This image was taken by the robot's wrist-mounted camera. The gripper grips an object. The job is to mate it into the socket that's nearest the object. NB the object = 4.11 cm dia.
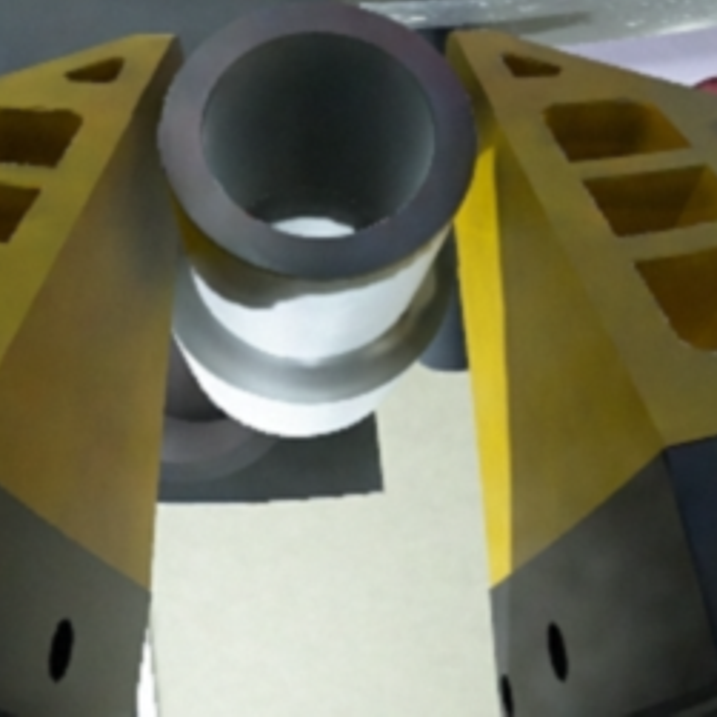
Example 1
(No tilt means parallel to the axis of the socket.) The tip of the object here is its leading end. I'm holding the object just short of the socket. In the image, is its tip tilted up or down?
Down
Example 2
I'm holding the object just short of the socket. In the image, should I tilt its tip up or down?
Up
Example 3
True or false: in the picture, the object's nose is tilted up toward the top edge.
False
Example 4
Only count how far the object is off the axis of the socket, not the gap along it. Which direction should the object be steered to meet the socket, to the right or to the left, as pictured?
It should be steered to the left.
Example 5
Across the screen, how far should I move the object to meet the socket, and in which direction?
24.7 mm to the left
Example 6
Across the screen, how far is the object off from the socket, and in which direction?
24.7 mm to the right
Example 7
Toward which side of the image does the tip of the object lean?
Left
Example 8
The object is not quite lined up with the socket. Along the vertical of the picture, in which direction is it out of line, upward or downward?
Upward
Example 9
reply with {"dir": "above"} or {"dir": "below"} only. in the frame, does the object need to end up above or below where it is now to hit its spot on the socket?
{"dir": "below"}
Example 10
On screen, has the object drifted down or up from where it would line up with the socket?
Up
